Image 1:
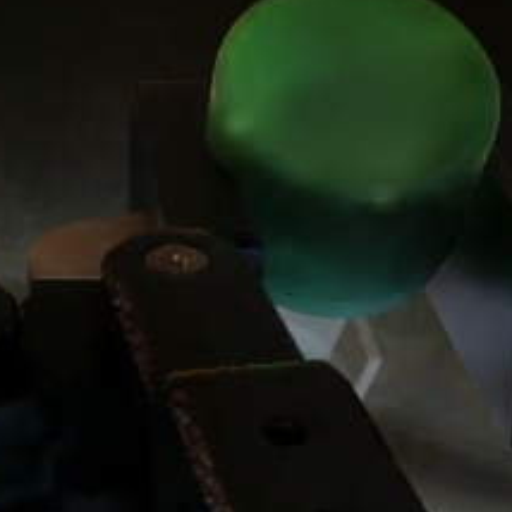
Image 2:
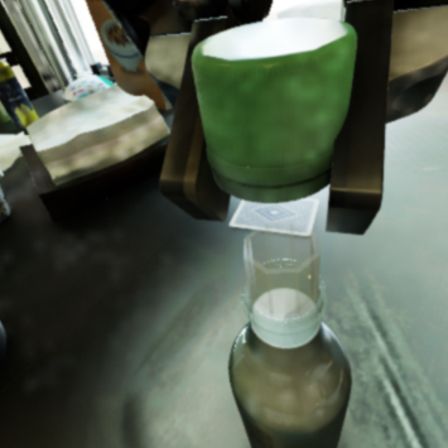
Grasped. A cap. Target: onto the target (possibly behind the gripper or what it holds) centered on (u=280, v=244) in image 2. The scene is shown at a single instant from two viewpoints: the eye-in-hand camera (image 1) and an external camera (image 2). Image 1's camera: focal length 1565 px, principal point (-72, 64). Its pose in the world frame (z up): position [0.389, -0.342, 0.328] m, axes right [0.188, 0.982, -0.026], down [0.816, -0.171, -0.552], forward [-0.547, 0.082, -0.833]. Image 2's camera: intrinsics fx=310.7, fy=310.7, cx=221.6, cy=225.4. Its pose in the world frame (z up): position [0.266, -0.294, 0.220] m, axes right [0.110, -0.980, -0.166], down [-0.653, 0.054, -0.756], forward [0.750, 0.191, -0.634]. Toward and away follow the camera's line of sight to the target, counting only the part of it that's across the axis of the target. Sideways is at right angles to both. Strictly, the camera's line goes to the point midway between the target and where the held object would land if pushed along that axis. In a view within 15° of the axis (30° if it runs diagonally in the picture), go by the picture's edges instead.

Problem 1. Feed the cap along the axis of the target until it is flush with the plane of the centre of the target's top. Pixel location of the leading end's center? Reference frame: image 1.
(281, 316)
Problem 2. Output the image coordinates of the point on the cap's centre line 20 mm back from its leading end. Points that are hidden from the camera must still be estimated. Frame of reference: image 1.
(353, 96)
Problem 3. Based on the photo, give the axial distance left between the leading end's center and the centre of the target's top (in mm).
26.1 mm
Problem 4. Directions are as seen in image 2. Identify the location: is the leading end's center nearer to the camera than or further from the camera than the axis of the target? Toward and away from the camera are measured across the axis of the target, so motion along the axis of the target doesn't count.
Nearer
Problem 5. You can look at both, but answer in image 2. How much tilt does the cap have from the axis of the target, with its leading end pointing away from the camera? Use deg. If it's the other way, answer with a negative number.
3
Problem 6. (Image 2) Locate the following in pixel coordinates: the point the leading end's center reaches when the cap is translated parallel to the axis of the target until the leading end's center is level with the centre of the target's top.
(279, 254)
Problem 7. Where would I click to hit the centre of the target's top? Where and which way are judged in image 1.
(288, 346)
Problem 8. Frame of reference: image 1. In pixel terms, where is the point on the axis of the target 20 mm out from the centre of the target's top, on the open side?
(320, 268)
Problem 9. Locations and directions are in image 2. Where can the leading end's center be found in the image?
(273, 164)
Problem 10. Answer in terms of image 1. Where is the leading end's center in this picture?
(323, 209)
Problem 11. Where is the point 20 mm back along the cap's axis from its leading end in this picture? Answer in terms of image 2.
(270, 56)
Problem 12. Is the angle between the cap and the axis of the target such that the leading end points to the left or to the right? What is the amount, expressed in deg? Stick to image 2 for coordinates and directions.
Left, 2°
